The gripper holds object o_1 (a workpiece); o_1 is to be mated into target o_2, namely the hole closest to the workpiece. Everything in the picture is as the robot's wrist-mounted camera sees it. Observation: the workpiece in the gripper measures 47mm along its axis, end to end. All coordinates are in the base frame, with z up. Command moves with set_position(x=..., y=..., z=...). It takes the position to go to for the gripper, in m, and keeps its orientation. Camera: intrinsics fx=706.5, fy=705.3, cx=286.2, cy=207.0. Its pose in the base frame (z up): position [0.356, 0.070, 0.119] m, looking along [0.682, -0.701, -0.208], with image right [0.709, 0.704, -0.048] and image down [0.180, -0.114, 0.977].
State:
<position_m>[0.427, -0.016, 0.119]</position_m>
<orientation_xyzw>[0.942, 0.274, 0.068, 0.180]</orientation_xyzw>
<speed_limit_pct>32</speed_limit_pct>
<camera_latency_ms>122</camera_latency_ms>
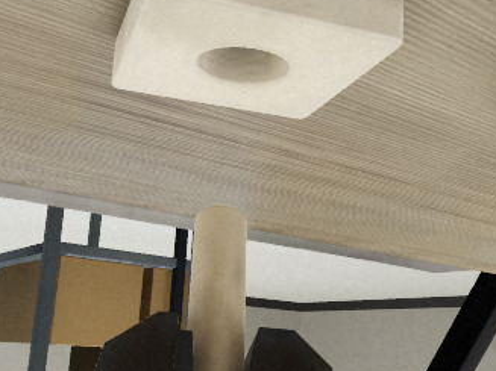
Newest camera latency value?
122 ms
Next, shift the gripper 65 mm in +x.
set_position(x=0.492, y=-0.016, z=0.119)
